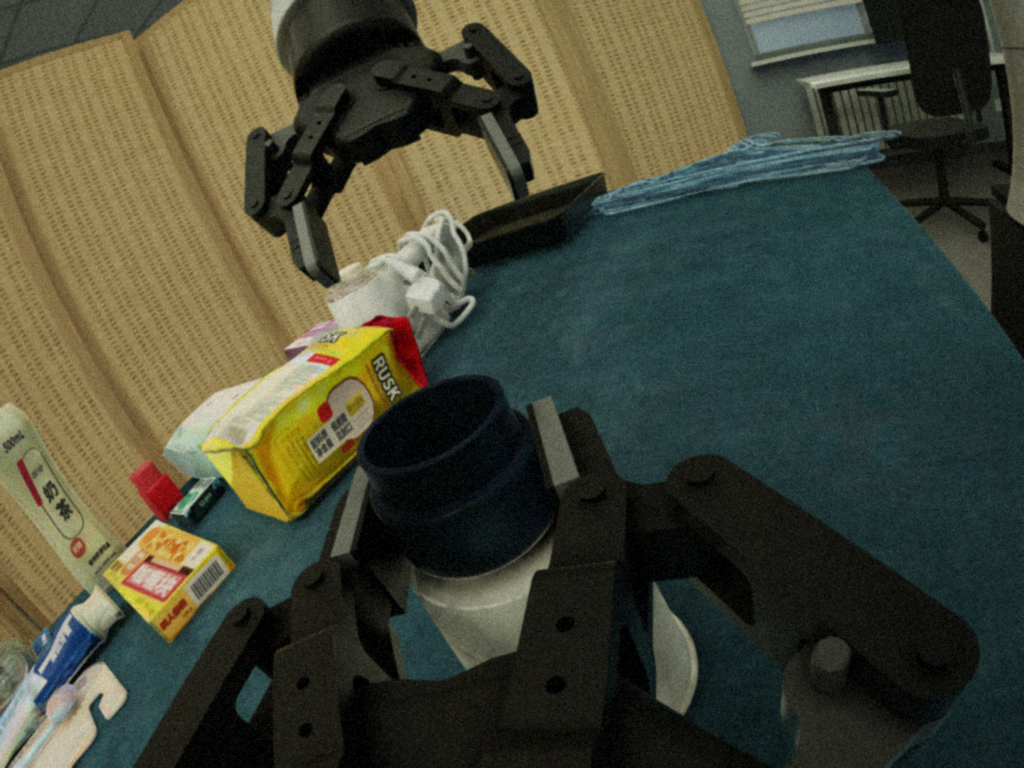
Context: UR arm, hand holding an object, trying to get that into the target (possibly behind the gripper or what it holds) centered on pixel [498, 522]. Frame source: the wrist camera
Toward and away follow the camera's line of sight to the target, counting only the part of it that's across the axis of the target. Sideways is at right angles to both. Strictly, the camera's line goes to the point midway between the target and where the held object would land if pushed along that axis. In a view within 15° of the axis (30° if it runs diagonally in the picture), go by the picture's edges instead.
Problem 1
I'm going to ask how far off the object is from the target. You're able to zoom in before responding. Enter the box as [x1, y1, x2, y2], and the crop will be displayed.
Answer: [370, 340, 760, 730]
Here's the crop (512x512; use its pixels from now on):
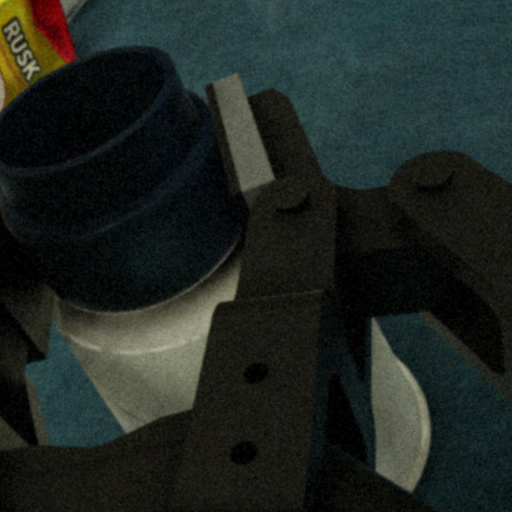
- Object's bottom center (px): (146, 233)
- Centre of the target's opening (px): (169, 239)
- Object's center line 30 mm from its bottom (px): (78, 109)
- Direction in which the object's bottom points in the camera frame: [0.36, 0.82, 0.44]
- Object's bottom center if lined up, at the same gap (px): (165, 232)
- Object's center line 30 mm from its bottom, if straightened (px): (74, 109)
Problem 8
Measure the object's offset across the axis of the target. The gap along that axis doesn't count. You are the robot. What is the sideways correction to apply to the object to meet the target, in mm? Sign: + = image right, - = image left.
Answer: +3.1 mm
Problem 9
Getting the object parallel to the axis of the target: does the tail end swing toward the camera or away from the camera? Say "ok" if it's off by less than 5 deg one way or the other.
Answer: ok
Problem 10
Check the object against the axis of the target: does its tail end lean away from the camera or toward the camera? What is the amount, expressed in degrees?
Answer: Toward, 1 deg
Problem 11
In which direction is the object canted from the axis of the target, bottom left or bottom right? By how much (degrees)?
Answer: Left, 1 deg
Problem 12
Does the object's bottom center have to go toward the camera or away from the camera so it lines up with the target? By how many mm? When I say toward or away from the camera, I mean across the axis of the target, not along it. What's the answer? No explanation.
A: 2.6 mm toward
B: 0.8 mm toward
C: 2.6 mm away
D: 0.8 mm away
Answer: A
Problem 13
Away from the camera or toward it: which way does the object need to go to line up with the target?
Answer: toward
